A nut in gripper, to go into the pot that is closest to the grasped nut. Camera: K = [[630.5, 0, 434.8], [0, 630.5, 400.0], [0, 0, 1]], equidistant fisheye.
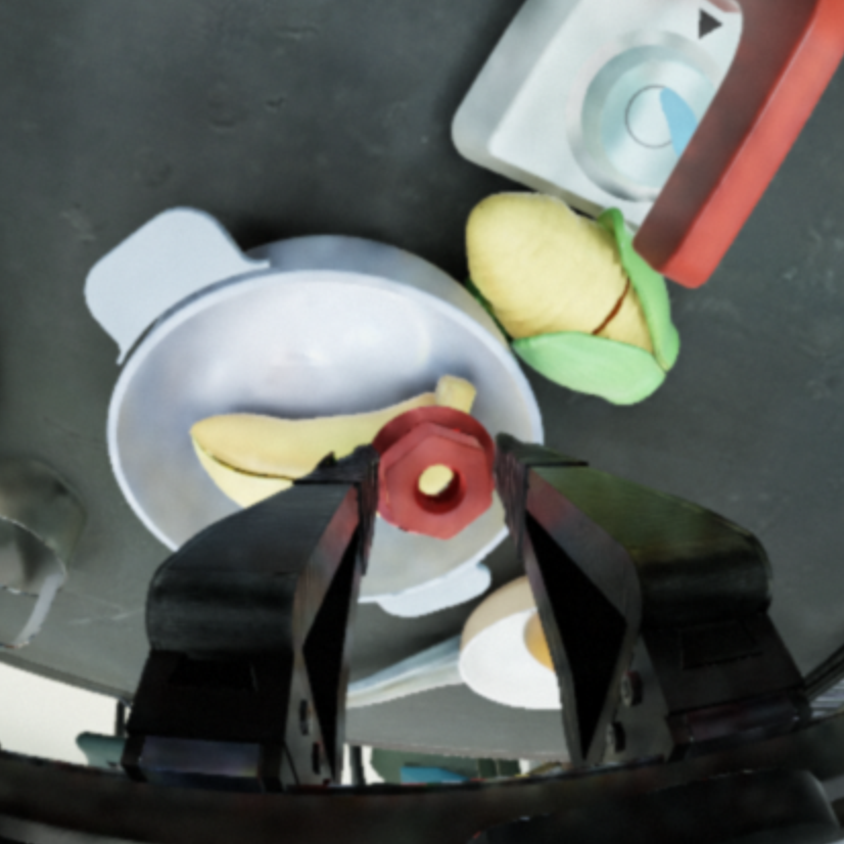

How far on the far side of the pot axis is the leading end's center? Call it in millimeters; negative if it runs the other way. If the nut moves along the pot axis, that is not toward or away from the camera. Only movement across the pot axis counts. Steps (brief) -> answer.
Leading end at (430, 470), pot at (323, 475)
Gap along the axis ≈ 6.7 mm
Pushed straight in, it lands at (428, 452)
Its miss has a component of 21.6 px towards the camera
Scale that way ≈ 2.79 px/mm
Offset = 21.6 / 2.79 = 7.7 mm
So: -7.7

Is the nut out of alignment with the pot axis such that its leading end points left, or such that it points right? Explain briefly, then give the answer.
Leading end at (430, 470)
10 mm back along its center line: (437, 484)
If it were straight, that would be at (434, 498)
The difference has a component of 3.2 px right
At about 4.17 px/mm, that's 3.2 / 4.17 = 0.8 mm
Its rear end leans asin(0.8 / 10) = 5° that way, so its leading end points left
So: left

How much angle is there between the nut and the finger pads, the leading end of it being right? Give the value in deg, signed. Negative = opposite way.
-7

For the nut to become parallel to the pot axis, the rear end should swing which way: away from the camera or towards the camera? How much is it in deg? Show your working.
Leading end at (430, 470)
10 mm back along its center line: (437, 484)
If it were straight, that would be at (434, 498)
The difference has a component of 11.6 px towards the camera
At about 2.94 px/mm, that's 11.6 / 2.94 = 3.9 mm
Its rear end leans asin(3.9 / 10) = 23° that way, so its leading end points away from the camera
So: away, 23 degrees
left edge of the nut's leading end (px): (362, 473)
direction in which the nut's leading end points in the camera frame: [-0.17, -0.24, 0.96]
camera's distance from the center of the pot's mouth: 16.9 cm
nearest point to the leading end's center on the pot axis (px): (322, 493)
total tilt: 24 degrees
